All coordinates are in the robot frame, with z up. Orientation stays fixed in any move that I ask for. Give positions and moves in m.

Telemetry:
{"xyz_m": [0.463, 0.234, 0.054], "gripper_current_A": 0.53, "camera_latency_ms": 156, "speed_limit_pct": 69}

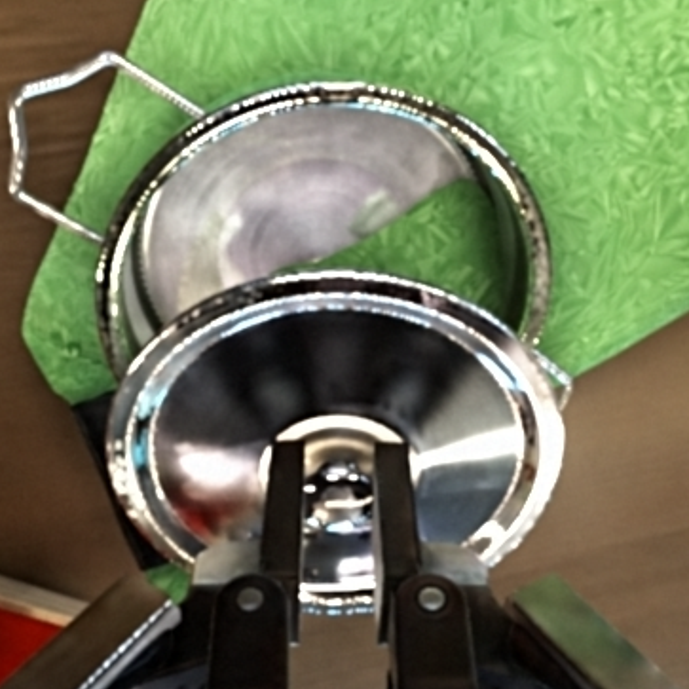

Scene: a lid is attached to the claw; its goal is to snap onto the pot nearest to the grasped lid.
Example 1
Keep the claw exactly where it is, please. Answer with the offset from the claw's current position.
[0.000, 0.000, 0.000]
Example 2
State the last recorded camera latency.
156 ms
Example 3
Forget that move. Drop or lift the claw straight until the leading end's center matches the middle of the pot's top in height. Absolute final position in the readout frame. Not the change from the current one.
[0.463, 0.234, 0.041]
